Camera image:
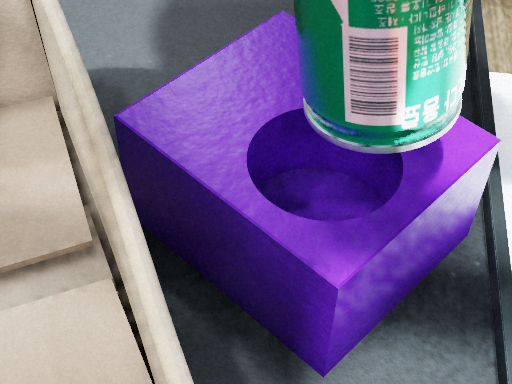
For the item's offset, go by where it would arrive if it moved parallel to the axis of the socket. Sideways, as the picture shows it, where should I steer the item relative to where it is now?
Further left
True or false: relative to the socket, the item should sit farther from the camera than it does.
False
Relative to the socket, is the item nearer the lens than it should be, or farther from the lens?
Farther
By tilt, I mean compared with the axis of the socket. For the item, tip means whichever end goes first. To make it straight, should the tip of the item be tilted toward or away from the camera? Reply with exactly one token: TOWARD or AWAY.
AWAY
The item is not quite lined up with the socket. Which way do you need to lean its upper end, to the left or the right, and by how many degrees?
To the right, 8°
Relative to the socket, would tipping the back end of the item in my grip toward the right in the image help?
Yes
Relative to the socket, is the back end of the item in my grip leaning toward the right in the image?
No
